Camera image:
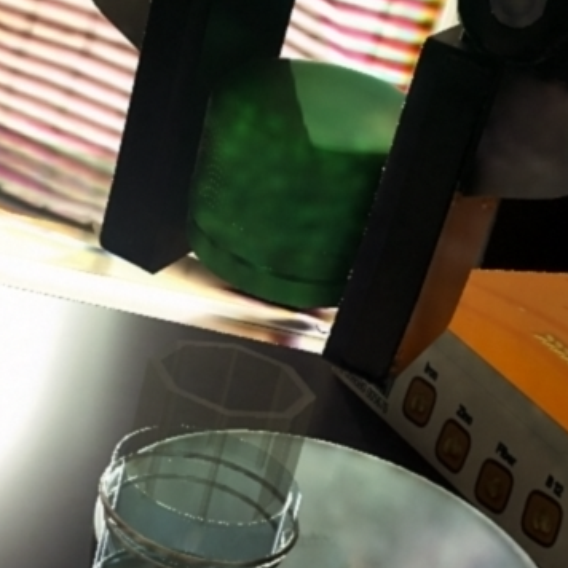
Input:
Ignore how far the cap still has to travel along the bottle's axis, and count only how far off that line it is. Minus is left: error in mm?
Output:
3 mm
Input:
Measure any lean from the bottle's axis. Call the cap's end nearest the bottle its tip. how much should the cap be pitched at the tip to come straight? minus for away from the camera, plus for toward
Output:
+13°
